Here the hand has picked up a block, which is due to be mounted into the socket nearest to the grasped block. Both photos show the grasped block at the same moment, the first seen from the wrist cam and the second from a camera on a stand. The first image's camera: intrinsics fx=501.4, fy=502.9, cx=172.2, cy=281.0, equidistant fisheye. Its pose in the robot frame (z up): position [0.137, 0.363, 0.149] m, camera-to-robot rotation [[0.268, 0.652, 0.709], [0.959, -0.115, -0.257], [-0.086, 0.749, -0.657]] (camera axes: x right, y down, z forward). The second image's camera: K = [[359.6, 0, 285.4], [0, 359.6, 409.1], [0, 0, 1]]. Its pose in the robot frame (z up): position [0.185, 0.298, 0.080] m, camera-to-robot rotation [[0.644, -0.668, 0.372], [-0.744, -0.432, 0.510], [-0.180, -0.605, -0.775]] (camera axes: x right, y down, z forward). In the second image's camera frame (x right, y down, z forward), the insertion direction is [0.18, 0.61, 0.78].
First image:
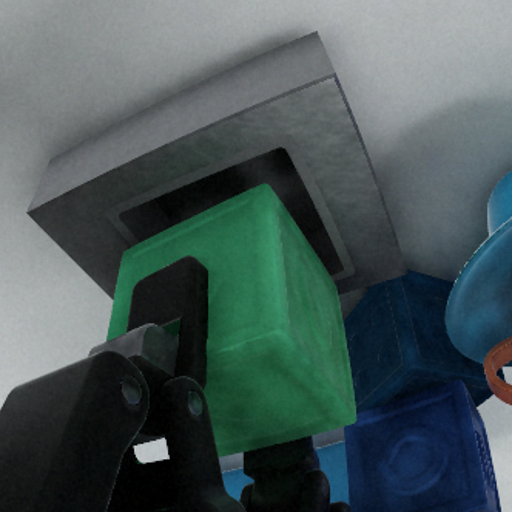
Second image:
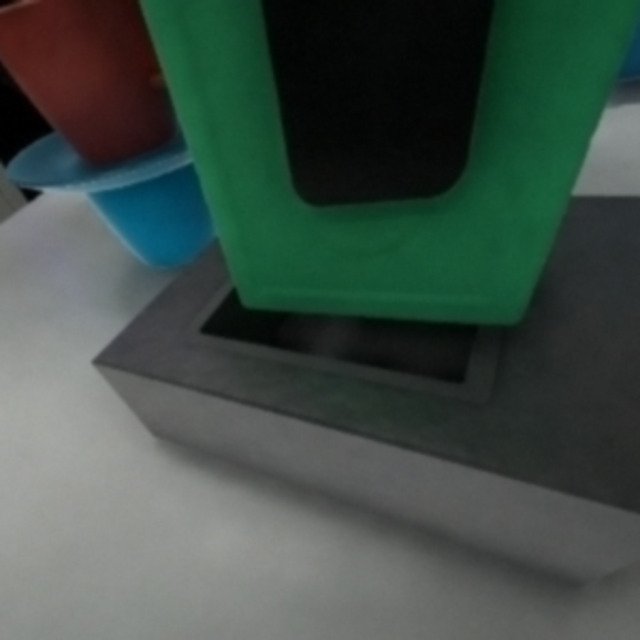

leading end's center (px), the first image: (233, 267)
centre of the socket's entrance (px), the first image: (236, 243)
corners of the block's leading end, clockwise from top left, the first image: (120, 249), (267, 178), (337, 284), (208, 332)
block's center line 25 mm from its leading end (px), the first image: (235, 328)
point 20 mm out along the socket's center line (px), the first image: (236, 290)
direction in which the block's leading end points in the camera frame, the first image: [0.06, -0.74, 0.66]
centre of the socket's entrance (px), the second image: (358, 272)
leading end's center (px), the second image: (387, 247)
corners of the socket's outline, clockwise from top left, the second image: (297, 211), (509, 216), (470, 386), (195, 332)
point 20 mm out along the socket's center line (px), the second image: (355, 178)
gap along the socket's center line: 0.0022 m
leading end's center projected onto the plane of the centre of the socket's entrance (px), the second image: (387, 256)
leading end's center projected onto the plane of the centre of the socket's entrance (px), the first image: (233, 262)
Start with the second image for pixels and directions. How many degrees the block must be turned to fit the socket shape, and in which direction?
4° clockwise
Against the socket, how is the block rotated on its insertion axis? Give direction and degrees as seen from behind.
Anticlockwise 4°
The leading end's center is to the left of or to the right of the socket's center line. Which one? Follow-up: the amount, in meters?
0.0068 m right
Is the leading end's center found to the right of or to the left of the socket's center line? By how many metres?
0.0068 m right
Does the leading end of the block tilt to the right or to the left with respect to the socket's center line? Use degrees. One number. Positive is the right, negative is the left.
1
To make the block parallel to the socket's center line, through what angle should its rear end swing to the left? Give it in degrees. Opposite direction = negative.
-1
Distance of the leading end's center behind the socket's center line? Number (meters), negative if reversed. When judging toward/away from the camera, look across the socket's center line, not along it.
0.0059
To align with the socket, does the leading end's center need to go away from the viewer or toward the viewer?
toward
